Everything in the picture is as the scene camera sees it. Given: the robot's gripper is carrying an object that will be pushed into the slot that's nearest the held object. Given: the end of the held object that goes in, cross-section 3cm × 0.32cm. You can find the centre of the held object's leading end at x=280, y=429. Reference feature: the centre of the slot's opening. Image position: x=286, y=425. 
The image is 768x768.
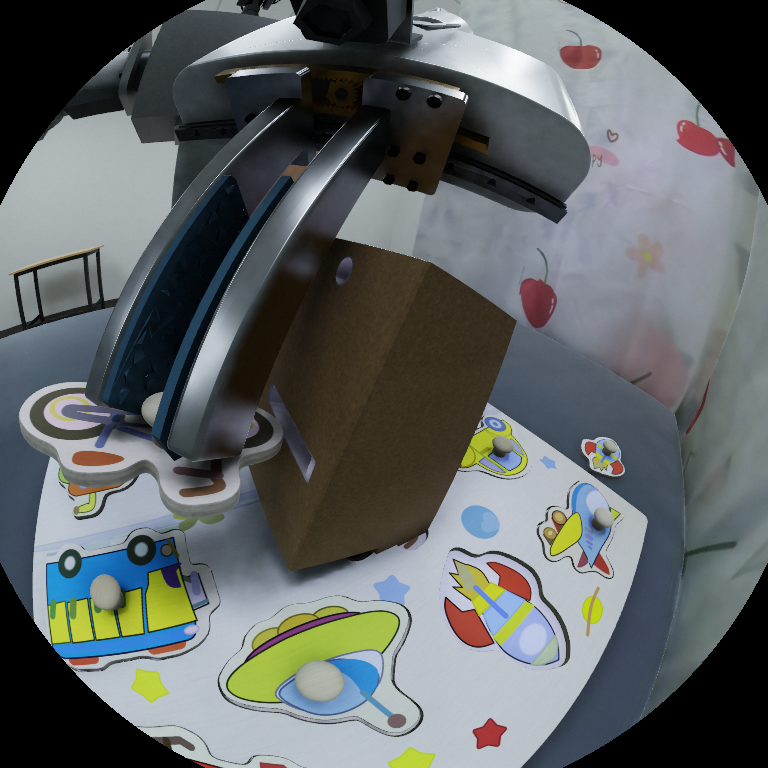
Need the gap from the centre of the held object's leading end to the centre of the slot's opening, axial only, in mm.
1.3 mm
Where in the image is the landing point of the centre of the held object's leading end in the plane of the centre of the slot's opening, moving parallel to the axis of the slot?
x=284, y=429
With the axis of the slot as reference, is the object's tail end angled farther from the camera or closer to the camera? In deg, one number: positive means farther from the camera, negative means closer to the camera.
1.1
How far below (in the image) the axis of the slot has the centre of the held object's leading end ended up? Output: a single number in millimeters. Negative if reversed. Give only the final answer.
1.2
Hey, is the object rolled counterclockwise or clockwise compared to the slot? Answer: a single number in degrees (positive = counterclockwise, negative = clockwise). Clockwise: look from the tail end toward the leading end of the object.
9.4
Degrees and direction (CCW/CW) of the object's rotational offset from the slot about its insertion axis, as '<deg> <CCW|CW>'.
9.4 CCW
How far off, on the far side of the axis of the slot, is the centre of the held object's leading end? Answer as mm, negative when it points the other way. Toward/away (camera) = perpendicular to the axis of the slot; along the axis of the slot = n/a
1.4
